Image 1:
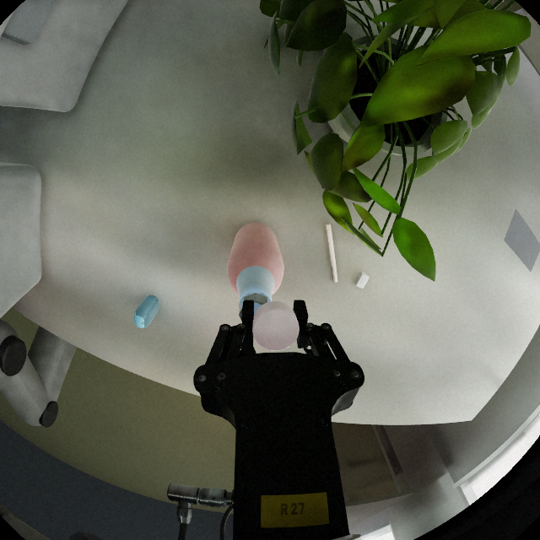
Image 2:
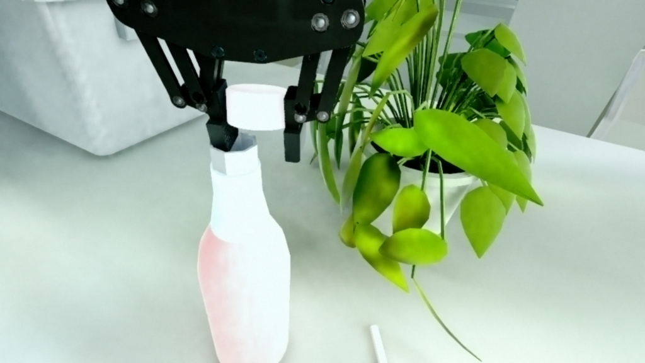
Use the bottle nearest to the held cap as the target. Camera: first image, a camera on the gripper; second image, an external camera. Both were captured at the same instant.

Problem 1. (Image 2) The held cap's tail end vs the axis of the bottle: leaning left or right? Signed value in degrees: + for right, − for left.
+2.7
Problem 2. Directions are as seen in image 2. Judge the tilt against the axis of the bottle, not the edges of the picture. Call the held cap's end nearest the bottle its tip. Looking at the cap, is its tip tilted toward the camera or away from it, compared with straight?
toward
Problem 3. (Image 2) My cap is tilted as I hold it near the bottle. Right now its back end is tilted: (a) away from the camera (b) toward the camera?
a
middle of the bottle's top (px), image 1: [255, 315]
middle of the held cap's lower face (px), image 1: [274, 321]
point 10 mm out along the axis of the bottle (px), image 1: [255, 322]
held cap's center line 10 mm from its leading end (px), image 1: [275, 327]
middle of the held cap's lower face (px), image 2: [258, 122]
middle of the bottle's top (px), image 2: [233, 141]
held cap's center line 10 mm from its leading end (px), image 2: [258, 101]
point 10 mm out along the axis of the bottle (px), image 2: [231, 123]
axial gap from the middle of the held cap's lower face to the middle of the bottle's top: 11.6 mm
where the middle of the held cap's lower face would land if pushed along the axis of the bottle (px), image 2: [259, 142]
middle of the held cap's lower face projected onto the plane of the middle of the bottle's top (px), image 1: [273, 312]
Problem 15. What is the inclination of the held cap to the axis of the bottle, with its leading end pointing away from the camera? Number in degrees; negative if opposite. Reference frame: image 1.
+10.8
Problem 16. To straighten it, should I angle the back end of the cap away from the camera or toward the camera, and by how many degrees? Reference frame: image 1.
Away from the camera, 10.8 degrees
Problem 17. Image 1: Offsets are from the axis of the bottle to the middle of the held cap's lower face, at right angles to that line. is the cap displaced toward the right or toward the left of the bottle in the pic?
toward the right
